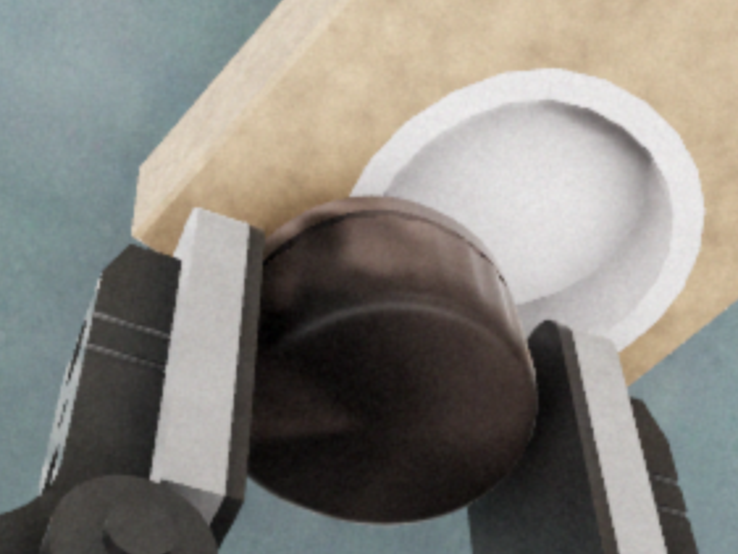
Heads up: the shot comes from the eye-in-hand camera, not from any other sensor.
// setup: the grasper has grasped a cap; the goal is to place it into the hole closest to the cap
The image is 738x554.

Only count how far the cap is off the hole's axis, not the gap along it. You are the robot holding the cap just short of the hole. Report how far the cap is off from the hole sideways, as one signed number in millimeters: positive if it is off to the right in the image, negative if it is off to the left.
-17.2 mm
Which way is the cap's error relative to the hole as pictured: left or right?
Left
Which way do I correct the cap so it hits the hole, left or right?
right
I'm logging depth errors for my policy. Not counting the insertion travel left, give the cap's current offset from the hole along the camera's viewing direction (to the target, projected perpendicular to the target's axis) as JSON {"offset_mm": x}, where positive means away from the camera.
{"offset_mm": 2.9}
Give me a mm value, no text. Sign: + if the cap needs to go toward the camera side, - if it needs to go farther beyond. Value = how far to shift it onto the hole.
2.9
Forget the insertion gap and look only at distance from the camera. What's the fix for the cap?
Move it toward the camera.
